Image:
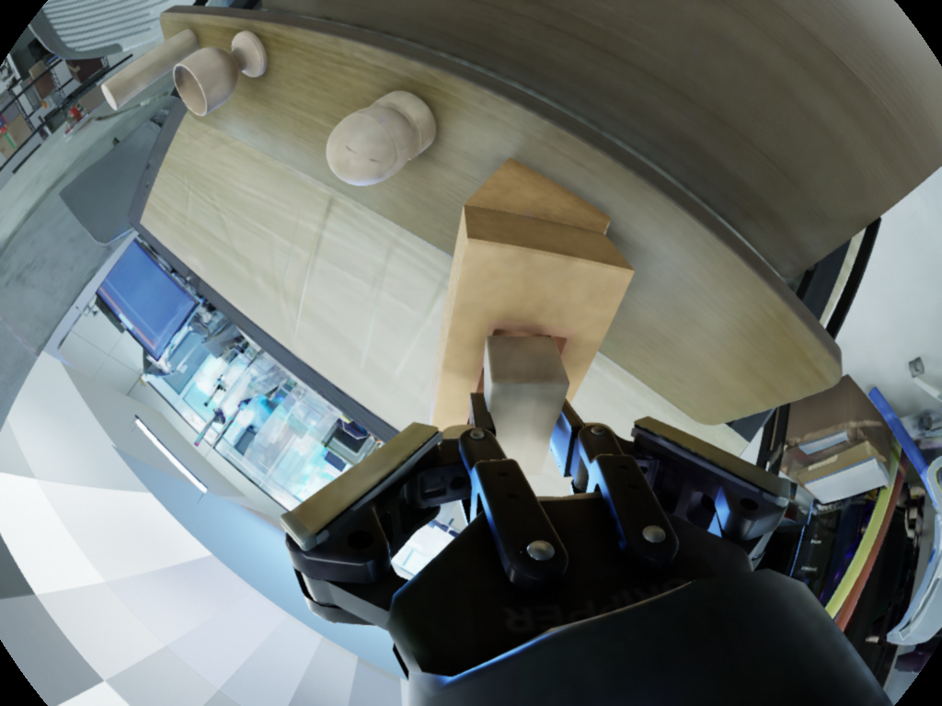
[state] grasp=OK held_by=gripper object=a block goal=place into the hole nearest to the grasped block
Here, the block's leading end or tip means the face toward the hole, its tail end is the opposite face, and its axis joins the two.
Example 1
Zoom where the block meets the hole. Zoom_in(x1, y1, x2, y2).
zoom_in(460, 270, 660, 470)
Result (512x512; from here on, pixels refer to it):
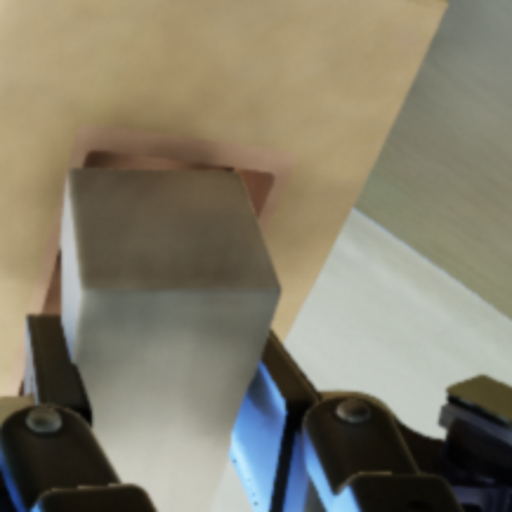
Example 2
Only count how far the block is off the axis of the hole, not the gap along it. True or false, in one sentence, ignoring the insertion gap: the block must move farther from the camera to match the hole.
True, it must move farther from the camera.
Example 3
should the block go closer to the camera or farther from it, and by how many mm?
farther from the camera, 5.1 mm
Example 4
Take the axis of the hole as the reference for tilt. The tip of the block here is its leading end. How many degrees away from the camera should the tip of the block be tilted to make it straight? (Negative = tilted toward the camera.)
-2°
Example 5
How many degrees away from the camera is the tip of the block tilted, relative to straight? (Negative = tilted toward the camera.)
2°
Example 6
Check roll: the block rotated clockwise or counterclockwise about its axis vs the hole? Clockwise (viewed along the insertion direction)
counterclockwise
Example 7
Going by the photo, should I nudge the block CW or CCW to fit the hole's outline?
Nudge it 8° CW.
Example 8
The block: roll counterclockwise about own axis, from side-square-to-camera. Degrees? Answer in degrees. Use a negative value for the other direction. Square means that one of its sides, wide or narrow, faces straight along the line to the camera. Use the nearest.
-15
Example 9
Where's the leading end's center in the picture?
(132, 304)
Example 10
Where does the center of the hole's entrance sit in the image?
(135, 298)
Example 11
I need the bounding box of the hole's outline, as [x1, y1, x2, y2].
[16, 148, 277, 410]
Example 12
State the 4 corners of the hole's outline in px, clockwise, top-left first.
(87, 148), (277, 173), (170, 410), (16, 399)
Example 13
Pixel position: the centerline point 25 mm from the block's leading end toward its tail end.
(151, 409)
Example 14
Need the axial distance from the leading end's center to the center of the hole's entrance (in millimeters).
6.2 mm
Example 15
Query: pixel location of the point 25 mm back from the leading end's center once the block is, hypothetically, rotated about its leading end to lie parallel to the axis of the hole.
(151, 412)
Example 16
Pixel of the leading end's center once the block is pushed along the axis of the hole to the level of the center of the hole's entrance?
(128, 280)
